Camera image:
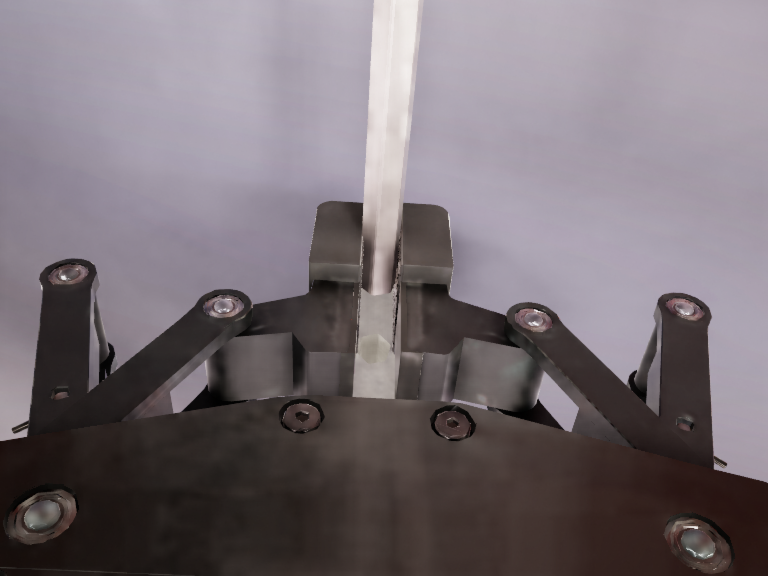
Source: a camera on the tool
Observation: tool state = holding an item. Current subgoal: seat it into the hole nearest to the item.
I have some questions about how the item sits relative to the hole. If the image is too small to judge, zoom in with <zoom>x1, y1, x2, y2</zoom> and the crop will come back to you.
<zoom>220, 200, 540, 520</zoom>
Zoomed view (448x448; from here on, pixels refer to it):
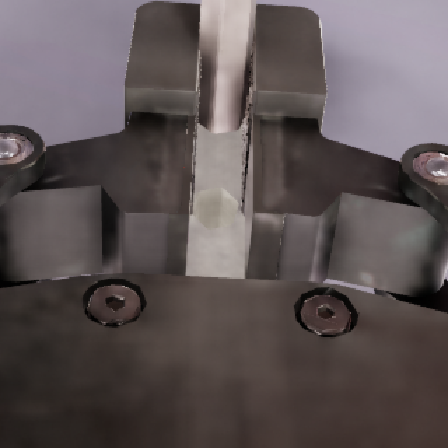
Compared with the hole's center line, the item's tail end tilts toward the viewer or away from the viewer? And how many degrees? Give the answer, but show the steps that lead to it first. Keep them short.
If it were straight, the item would be seen about 30° from end-on
It's seen about 46° from end-on
Its tail end leans 46 - 30 = 16° away from the viewer, so its leading end points toward the viewer
Answer: away, 16 degrees
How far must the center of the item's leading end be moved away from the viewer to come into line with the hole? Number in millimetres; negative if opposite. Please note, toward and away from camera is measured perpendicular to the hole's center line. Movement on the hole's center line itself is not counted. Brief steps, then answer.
Leading end at (220, 118), hole at (215, 208)
Gap along the axis ≈ 34.1 mm
Pushed straight in, it lands at (211, 231)
Its miss has a component of 24.1 px toward the viewer
Scale that way ≈ 6.13 px/mm
Offset = 24.1 / 6.13 = 3.9 mm
Answer: +3.9
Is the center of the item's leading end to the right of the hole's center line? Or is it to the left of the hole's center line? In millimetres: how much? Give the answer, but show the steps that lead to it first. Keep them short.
Leading end at (220, 118), hole at (215, 208)
Gap along the axis ≈ 34.1 mm
Pushed straight in, it lands at (211, 231)
Its miss has a component of 2.0 px to the left
Scale that way ≈ 6.68 px/mm
Offset = 2.0 / 6.68 = 0.3 mm
Answer: left, 0.3 mm
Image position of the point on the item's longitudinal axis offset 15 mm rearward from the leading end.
(227, 19)
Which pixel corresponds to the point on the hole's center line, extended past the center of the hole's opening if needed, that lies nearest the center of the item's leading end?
(224, 90)
